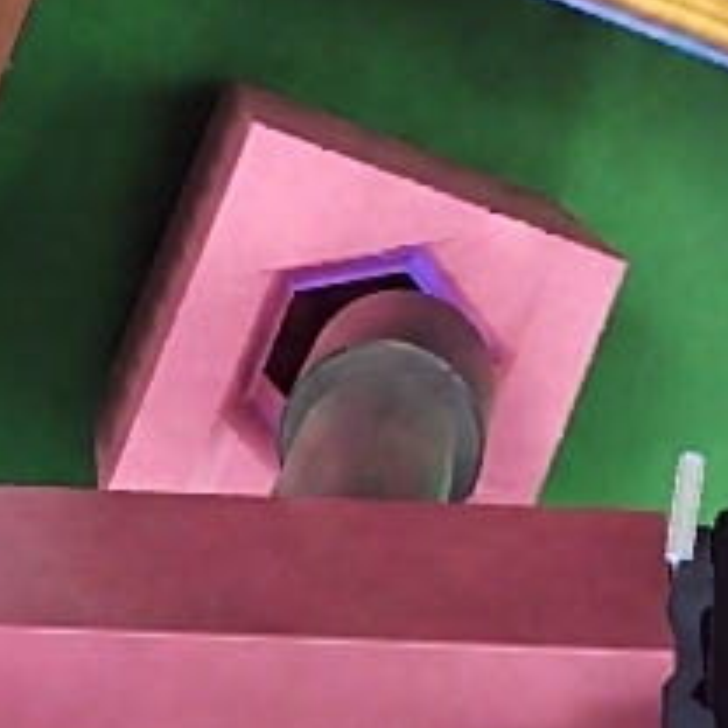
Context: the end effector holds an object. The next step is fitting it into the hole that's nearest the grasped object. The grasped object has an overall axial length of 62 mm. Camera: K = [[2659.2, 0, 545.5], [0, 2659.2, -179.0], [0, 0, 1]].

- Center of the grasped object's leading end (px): (401, 382)
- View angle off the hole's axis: 14°
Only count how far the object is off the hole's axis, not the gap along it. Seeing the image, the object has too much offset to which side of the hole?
The right
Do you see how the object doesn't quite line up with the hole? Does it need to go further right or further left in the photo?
It needs to go further left.
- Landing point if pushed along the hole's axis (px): (383, 351)
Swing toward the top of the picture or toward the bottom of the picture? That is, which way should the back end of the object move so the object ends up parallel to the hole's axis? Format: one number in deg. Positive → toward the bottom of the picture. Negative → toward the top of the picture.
-1
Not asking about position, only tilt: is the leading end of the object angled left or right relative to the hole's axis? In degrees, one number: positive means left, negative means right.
-12
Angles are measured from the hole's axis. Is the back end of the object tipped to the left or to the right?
left
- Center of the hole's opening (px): (368, 385)
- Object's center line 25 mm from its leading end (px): (360, 501)
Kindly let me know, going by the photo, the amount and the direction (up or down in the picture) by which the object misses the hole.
Up, 2.1 mm
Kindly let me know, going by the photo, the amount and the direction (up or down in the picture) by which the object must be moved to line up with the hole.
Down, 2.1 mm
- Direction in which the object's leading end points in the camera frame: [0.03, -0.03, 1.00]
